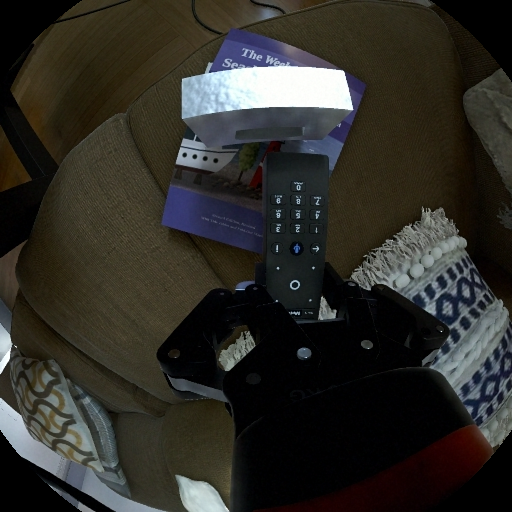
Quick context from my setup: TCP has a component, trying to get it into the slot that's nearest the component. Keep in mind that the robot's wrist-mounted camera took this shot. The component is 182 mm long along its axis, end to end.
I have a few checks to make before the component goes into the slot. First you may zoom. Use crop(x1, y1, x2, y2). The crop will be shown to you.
crop(140, 60, 420, 340)
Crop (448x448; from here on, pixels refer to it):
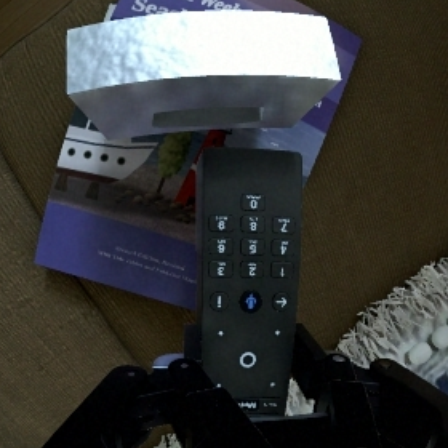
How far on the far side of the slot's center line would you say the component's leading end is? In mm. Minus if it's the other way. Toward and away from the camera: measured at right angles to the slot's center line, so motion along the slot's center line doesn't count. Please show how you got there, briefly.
Leading end at x=249, y=151, slot at x=207, y=117
Gap along the axis ≈ 14.6 mm
Pushed straight in, it lands at x=245, y=121
Its miss has a component of 7.6 px to the far side
Scale that way ≈ 0.7 px/mm
Offset = 7.6 / 0.7 = 10.9 mm
Answer: 10.9
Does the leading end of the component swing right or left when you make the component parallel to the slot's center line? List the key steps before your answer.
Leading end at x=249, y=151
50 mm back along its center line: x=248, y=260
If it were straight, that would be at x=258, y=260
The difference has a component of 9.8 px left
At about 2.19 px/mm, that's 9.8 / 2.19 = 4.5 mm
Its back end leans asin(4.5 / 50) = 5° that way, so its leading end points right
Answer: Left
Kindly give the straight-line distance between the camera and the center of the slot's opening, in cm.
15.4 cm
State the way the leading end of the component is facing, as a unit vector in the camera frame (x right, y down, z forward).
[0.00, -0.97, -0.24]
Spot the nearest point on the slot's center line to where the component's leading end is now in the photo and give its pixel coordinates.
x=211, y=148
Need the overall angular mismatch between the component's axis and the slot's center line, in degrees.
5°
